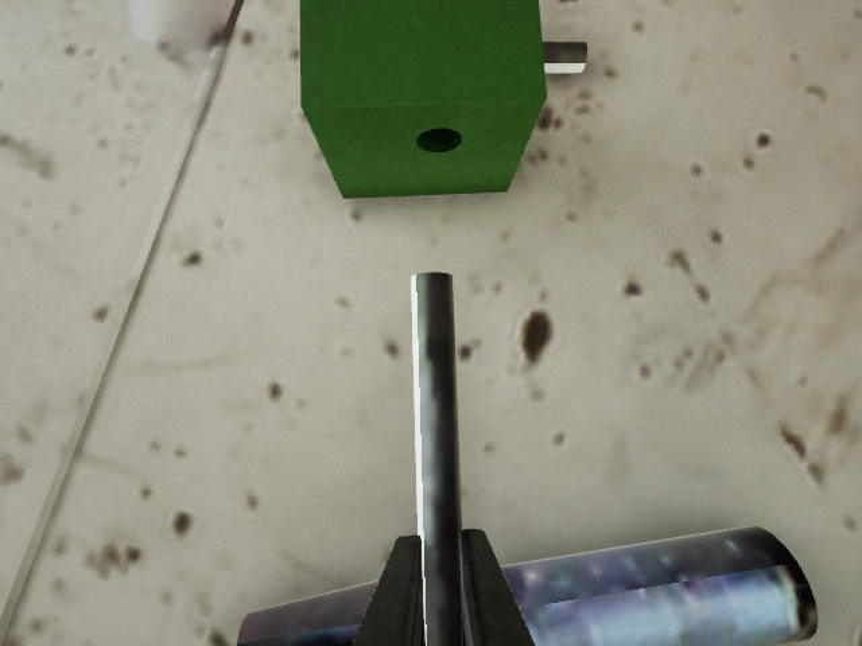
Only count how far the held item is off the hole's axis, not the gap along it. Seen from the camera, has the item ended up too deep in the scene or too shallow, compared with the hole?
Too shallow

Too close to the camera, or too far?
Too close.

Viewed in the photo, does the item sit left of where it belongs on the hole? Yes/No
Yes

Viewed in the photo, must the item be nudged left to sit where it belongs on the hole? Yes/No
No
